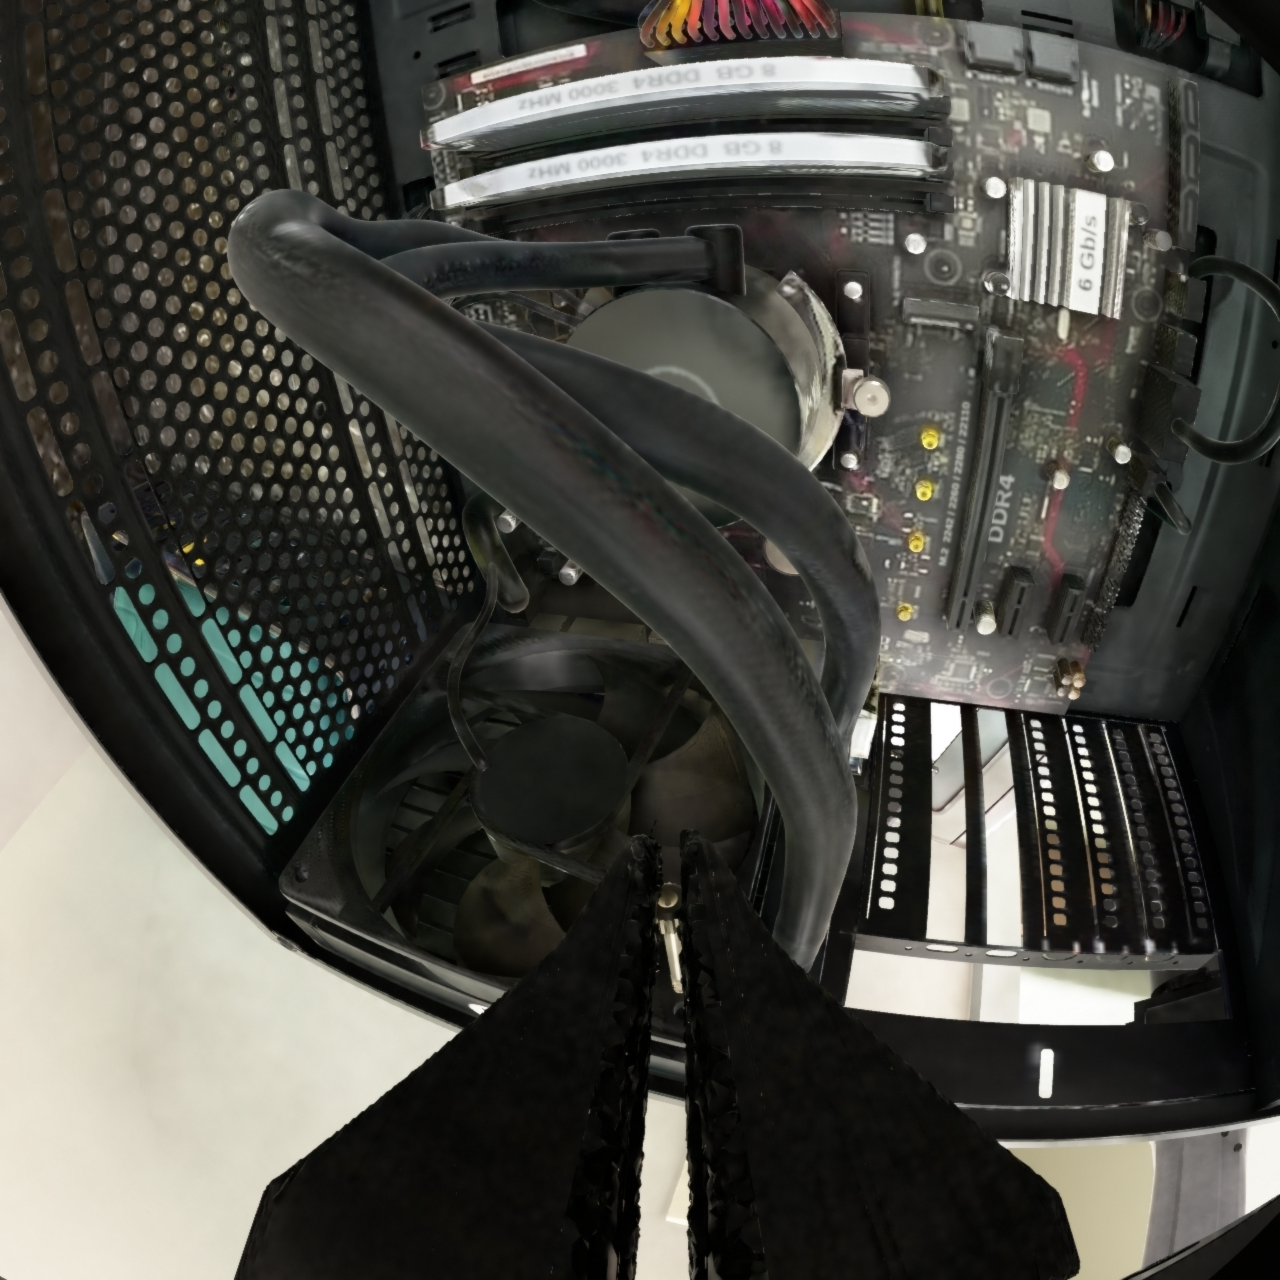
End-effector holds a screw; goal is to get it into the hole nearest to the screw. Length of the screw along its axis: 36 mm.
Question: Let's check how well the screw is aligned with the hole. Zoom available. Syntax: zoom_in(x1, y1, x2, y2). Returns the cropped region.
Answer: zoom_in(630, 910, 780, 1060)
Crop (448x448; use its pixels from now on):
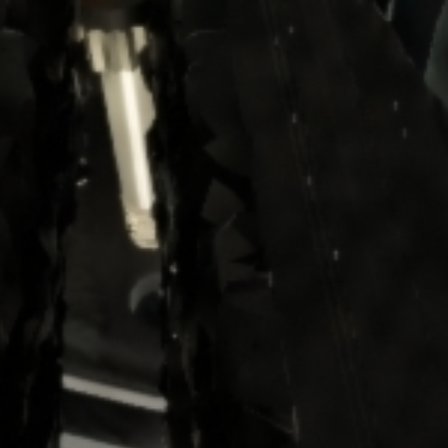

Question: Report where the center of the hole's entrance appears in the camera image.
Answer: (162, 299)

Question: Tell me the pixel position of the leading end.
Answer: (152, 229)

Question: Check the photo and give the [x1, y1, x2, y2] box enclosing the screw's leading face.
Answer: [128, 207, 177, 250]

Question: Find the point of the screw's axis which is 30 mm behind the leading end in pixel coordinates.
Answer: (119, 20)

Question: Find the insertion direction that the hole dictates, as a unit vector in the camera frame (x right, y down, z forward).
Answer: [0.10, 0.78, 0.62]

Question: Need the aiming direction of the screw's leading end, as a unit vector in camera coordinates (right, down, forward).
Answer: [0.11, 0.82, 0.56]

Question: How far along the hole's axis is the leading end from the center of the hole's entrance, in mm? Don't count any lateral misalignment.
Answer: 1.2 mm

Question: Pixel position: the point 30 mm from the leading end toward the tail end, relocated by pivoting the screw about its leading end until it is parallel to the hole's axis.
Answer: (127, 52)

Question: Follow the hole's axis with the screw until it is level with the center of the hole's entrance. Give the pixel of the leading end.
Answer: (153, 234)

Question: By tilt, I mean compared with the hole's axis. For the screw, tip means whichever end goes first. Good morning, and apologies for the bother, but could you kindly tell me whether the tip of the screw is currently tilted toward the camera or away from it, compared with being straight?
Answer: Toward

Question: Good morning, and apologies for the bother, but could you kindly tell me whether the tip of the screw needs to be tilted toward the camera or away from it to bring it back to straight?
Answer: Away

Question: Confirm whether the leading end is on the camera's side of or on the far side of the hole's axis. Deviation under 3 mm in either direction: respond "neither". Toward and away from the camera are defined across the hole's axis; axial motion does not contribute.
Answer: far side
